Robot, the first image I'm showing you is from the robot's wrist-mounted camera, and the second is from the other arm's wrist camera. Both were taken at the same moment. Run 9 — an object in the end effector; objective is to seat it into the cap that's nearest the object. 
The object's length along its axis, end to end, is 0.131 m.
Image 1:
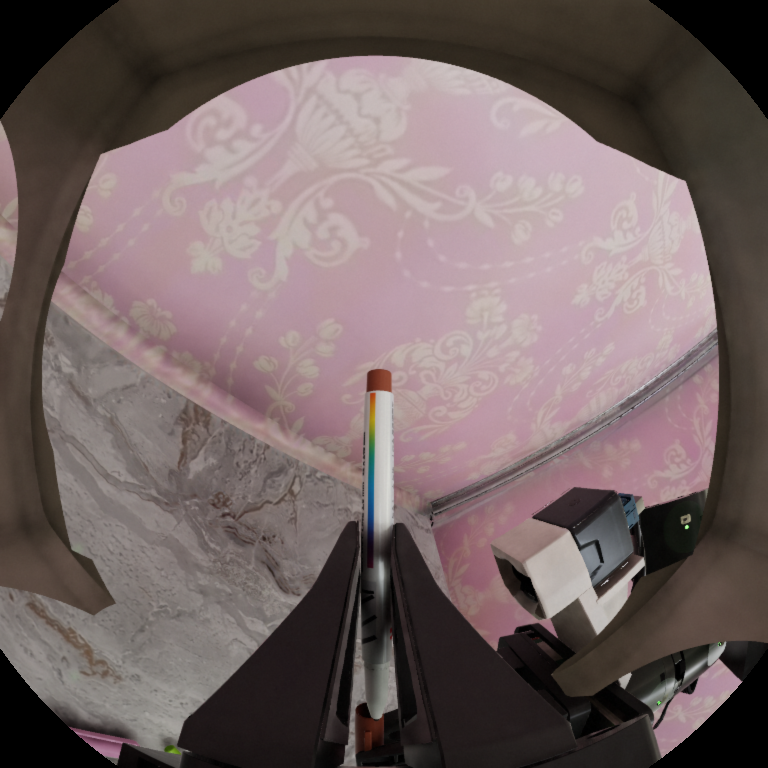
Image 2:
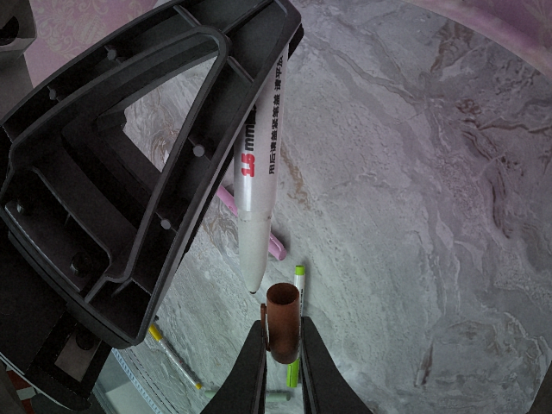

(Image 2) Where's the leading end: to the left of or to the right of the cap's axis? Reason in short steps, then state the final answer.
Leading end at (252, 293), cap at (282, 293)
Gap along the axis ≈ 2.9 mm
Pushed straight in, it lands at (253, 299)
Its miss has a component of 29.5 px to the left
Scale that way ≈ 3.12 px/mm
Offset = 29.5 / 3.12 = 9.5 mm
Answer: Left

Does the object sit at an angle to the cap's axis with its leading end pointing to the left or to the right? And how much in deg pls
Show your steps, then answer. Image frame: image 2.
Leading end at (252, 293)
50 mm back along its center line: (257, 125)
If it were straight, that would be at (234, 126)
The difference has a component of 23.4 px to the right
At about 4.67 px/mm, that's 23.4 / 4.67 = 5.0 mm
Its back end leans asin(5.0 / 50) = 6° that way, so its leading end points to the left
Answer: 6° left

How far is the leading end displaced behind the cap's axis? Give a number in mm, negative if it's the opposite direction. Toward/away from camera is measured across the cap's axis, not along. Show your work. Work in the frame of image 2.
Image 2: leading end at (252, 293), cap at (282, 293)
Image 1: leading end at (376, 720), cap at (369, 710)
Let g be the gap along the axis, d the offset away from image 2's camera, and s the offset to the right in image 2
s ≈ -9.5 mm
In image 2 it looks 0.3 mm out along the axis: 0.67 g + 0.74 d + 0.06 s = 0.3
In image 1 it looks 2.6 mm across the axis (right is positive): -0.99 d - 0.12 s = 2.6
Solving: g = 2.9 mm, d = -1.5 mm
Answer: -1.5
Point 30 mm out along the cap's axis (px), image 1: (369, 657)
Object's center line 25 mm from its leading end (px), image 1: (376, 672)
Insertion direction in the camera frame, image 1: [-0.02, 0.98, -0.22]
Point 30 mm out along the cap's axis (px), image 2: (280, 213)
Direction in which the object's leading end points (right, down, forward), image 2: [-0.07, 0.88, 0.47]
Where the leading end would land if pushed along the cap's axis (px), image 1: (376, 725)

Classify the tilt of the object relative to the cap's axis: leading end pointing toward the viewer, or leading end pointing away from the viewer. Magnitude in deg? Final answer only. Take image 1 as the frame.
6° toward

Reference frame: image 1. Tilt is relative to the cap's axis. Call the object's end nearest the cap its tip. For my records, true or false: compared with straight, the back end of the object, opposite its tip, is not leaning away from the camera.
False
